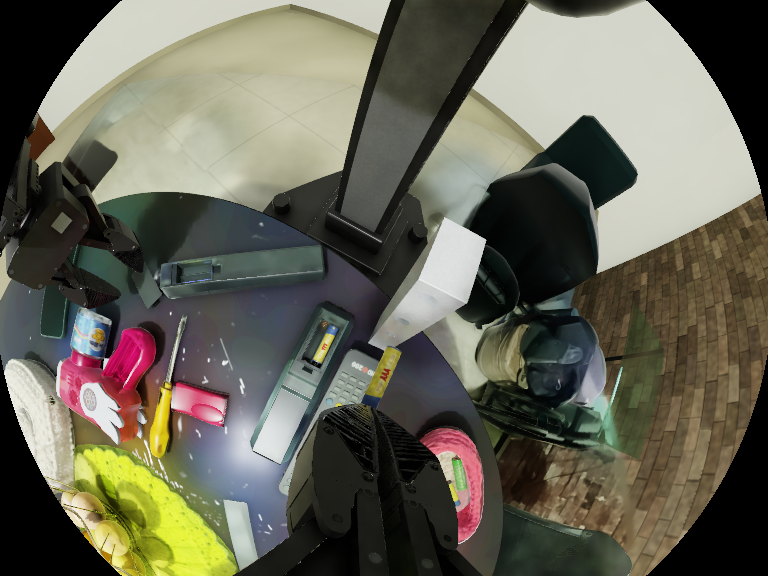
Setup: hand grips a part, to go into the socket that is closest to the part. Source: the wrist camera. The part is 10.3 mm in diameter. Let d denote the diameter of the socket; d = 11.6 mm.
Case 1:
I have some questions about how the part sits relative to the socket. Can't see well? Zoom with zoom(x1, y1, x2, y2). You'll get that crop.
zoom(310, 280, 440, 410)
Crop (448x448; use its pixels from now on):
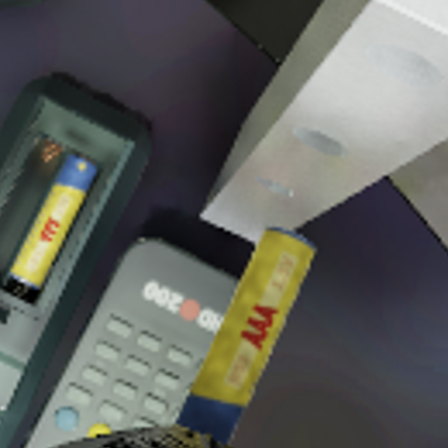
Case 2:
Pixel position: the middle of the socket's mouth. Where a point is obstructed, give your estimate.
(320, 142)
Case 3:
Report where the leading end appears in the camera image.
(291, 236)
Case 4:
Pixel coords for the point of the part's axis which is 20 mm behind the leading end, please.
(247, 333)
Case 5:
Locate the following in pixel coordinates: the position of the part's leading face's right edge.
(317, 247)
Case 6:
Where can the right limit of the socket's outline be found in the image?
(348, 154)
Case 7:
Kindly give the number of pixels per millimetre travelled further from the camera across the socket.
1.5
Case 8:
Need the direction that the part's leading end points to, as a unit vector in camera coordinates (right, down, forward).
[0.41, -0.83, 0.39]
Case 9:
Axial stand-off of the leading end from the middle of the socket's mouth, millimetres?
19.1 mm
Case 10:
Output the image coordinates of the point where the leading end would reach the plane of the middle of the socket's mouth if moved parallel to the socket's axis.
(331, 146)
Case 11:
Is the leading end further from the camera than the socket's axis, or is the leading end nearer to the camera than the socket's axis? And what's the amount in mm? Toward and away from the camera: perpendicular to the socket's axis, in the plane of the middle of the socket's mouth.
Can't tell exactly from this view: somewhere between 8.0 mm nearer and 2.0 mm further. A closer look or another angle would help.
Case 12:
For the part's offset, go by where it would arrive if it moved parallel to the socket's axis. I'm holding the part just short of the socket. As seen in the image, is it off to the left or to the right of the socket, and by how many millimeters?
To the right, 2.1 mm
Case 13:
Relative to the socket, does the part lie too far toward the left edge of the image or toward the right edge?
It lies too far toward the right edge.
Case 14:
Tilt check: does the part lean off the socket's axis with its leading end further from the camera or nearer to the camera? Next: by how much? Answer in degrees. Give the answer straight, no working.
further, 1.9°
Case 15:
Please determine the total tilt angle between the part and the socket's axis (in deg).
1.9°
